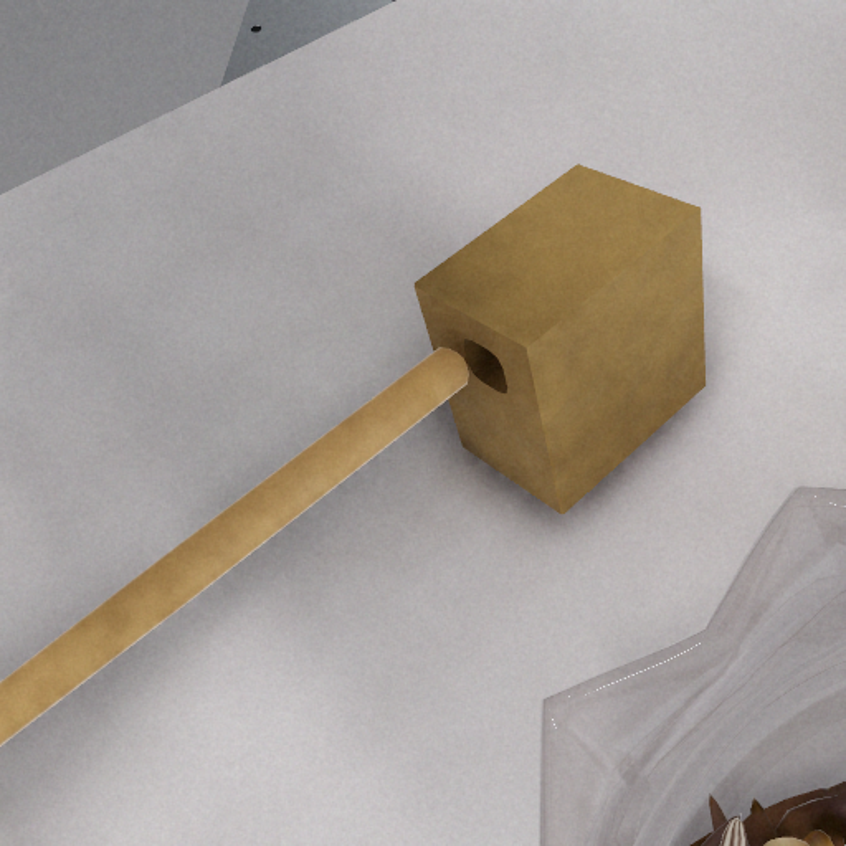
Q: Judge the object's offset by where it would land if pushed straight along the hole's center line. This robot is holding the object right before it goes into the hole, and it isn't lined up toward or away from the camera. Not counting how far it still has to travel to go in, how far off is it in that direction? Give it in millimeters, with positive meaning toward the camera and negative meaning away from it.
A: -3.6 mm
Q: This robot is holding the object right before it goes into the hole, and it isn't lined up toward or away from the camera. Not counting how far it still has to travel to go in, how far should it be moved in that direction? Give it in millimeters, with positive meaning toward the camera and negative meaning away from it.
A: +3.6 mm
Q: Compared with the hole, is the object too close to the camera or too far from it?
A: Too far
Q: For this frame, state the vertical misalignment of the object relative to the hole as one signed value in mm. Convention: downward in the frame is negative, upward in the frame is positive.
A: +3.6 mm
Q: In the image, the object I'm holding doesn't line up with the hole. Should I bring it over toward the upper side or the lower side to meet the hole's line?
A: lower
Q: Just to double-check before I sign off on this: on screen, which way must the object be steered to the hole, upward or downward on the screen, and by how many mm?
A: Downward, 3.6 mm
